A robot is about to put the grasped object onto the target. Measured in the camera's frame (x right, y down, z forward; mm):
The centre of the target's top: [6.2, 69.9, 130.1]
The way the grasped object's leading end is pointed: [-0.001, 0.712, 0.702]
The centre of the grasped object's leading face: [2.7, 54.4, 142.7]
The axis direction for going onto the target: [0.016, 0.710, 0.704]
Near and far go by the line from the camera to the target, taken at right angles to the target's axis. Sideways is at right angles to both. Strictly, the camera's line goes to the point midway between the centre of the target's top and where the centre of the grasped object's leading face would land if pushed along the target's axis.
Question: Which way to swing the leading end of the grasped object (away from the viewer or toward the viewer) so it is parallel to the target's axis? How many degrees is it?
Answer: 0°

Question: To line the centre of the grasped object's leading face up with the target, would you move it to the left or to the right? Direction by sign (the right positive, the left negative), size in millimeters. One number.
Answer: 4.3

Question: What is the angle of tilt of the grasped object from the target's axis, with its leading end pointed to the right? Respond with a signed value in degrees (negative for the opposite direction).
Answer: -1

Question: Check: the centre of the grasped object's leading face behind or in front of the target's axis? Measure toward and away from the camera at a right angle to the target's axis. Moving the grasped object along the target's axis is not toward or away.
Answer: Behind
